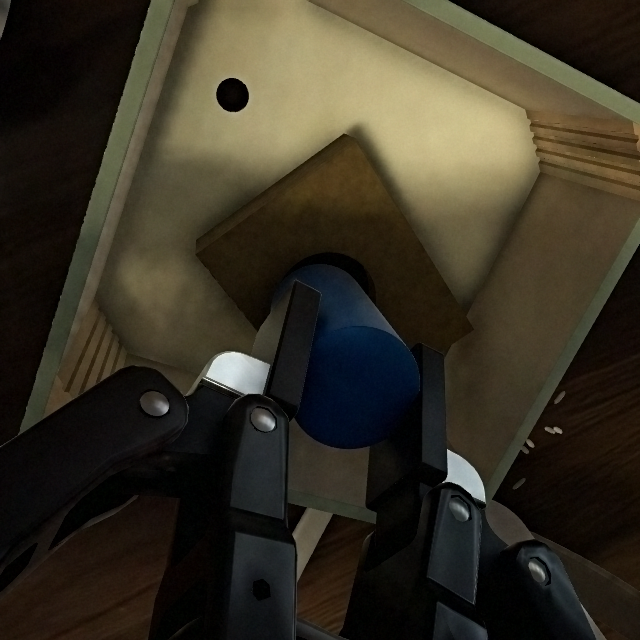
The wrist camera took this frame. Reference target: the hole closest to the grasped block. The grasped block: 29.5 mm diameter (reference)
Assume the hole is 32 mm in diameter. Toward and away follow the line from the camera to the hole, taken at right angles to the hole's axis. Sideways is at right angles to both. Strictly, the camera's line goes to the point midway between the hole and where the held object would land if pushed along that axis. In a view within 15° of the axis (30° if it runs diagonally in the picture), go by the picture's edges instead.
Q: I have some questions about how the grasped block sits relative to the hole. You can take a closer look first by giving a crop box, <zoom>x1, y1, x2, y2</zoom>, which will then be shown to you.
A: <zoom>220, 180, 490, 450</zoom>
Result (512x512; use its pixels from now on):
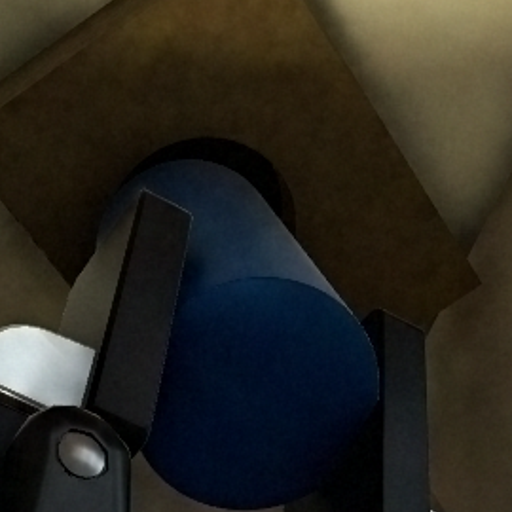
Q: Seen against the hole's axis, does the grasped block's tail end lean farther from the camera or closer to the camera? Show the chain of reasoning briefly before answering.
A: If it were straight, the grasped block would be seen about 23° from end-on
It's seen about 19° from end-on
Its tail end leans 23 - 19 = 4° closer to the camera, so its leading end points farther from the camera
=> Closer
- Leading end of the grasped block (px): [186, 247]
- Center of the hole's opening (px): [202, 231]
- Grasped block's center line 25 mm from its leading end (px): [210, 298]
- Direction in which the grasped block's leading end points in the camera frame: [-0.14, -0.31, 0.94]
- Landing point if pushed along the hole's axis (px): [182, 239]
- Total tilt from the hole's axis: 4°
